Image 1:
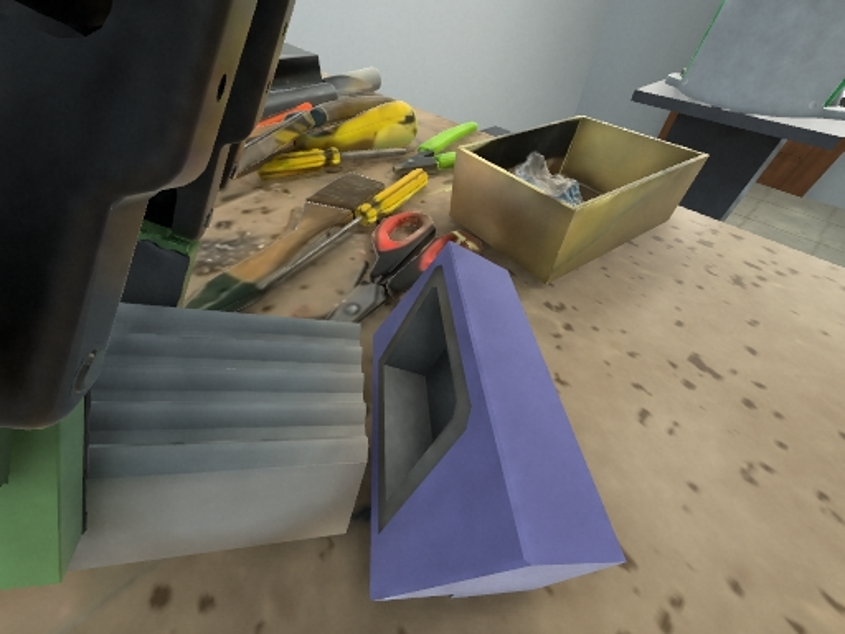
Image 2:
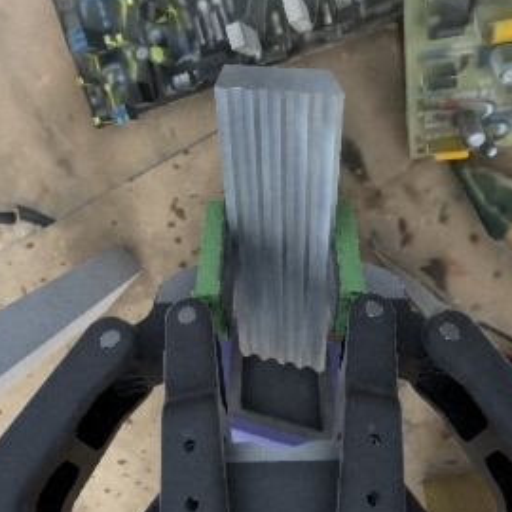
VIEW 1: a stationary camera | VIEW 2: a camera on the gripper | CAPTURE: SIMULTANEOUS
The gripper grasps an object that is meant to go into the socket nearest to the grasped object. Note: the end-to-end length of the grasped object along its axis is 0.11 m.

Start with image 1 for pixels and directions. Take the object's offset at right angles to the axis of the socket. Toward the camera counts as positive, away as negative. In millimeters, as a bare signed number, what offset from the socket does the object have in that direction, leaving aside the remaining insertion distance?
-11.1
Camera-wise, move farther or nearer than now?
Nearer
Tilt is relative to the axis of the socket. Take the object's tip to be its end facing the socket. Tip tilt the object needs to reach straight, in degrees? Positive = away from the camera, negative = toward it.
+9.5°
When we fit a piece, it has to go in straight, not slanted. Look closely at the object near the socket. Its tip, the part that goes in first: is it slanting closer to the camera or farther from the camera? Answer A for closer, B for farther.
A
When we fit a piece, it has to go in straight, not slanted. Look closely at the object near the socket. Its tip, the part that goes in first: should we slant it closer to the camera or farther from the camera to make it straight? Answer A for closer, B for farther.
B
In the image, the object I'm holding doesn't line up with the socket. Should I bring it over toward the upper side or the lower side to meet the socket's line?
upper
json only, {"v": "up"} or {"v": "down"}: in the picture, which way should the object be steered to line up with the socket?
{"v": "up"}
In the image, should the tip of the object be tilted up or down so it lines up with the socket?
down
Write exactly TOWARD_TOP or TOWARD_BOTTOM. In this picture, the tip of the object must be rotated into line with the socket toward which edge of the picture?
TOWARD_BOTTOM
